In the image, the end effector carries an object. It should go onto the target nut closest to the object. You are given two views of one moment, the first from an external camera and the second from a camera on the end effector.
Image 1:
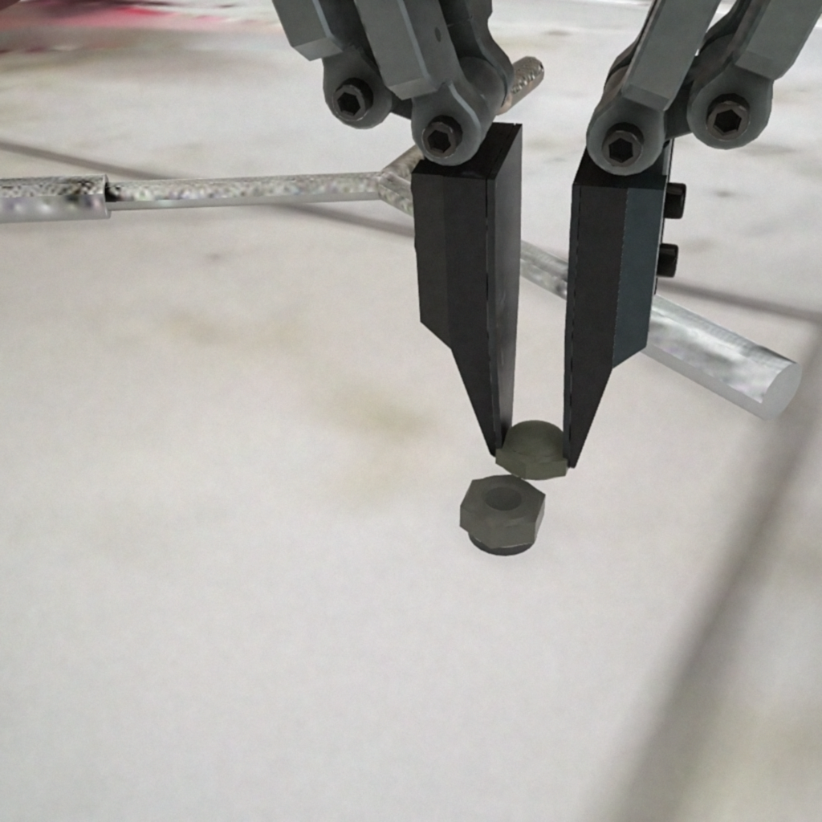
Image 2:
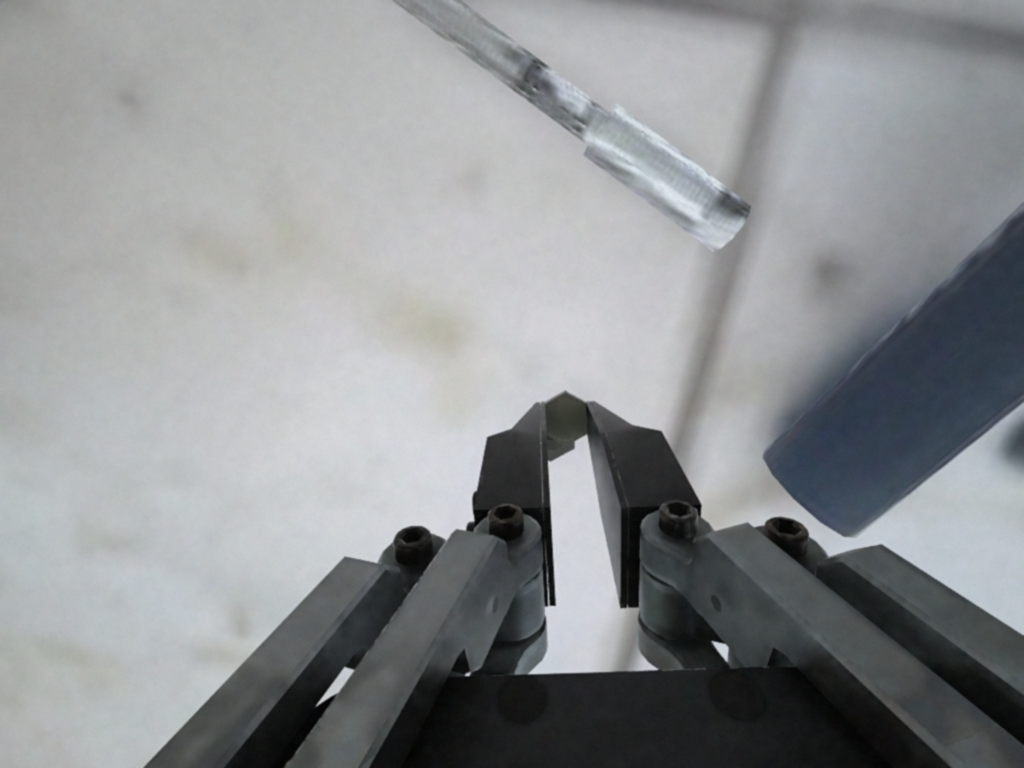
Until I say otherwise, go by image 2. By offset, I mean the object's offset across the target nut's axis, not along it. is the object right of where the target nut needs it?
yes

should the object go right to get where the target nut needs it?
no

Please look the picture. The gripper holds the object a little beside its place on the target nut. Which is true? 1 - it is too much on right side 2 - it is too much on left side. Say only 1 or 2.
1

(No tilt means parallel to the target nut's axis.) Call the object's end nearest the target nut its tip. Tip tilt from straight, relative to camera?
7° away from the camera.

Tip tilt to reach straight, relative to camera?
7° toward the camera.

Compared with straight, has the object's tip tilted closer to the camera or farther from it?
Farther from the camera.

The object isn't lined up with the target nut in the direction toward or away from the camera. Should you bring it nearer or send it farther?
Farther

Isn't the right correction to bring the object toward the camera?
No

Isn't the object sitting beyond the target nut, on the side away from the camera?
No
